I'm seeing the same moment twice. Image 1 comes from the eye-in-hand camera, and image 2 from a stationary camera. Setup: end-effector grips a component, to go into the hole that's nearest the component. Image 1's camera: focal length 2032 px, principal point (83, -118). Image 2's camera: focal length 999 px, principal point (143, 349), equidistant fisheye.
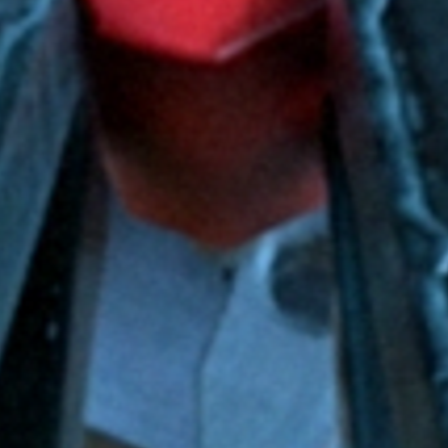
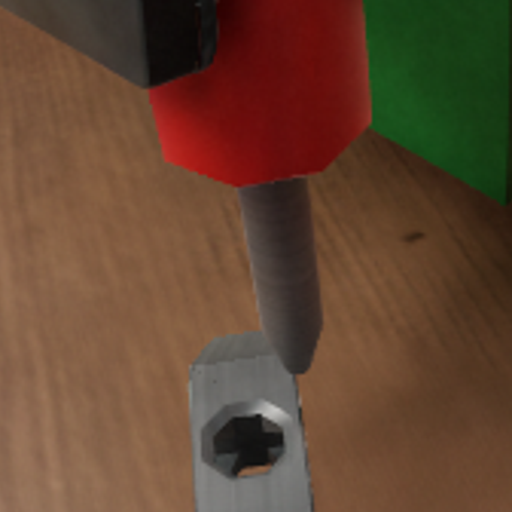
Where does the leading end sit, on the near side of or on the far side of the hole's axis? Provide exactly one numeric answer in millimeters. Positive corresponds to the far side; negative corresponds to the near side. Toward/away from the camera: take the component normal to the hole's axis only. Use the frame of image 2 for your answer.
2.2
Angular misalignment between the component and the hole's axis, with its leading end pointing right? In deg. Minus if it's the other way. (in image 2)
-1
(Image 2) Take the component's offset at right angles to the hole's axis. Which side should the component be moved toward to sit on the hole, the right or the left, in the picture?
left
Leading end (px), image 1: (229, 252)
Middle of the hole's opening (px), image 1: (314, 275)
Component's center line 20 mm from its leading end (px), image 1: (223, 162)
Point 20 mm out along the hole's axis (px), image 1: (326, 191)
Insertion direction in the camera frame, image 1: [0.06, 0.45, 0.89]
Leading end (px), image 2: (297, 366)
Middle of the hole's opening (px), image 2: (247, 438)
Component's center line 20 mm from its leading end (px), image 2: (274, 199)
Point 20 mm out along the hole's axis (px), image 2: (213, 294)
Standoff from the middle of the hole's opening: 6.5 mm
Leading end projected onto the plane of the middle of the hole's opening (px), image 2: (304, 408)
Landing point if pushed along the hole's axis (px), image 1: (229, 276)
